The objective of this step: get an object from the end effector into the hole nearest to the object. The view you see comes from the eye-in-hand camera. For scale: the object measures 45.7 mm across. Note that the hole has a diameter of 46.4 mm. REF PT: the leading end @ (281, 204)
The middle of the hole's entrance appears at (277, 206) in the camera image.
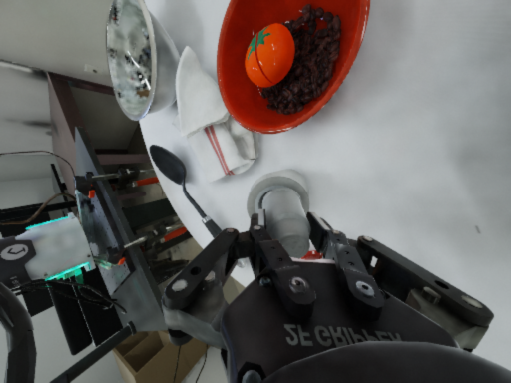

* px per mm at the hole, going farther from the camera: 0.8
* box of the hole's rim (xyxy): [258, 188, 297, 223]
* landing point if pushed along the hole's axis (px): (281, 203)
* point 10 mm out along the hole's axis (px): (278, 210)
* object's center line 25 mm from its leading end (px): (284, 216)
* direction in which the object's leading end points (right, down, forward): [0.03, -0.41, 0.91]
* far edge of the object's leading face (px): (285, 220)
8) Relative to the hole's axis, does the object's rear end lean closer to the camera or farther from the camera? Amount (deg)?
6° farther
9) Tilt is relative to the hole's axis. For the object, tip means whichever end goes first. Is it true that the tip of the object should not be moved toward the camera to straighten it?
Yes
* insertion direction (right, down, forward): [0.06, -0.31, 0.95]
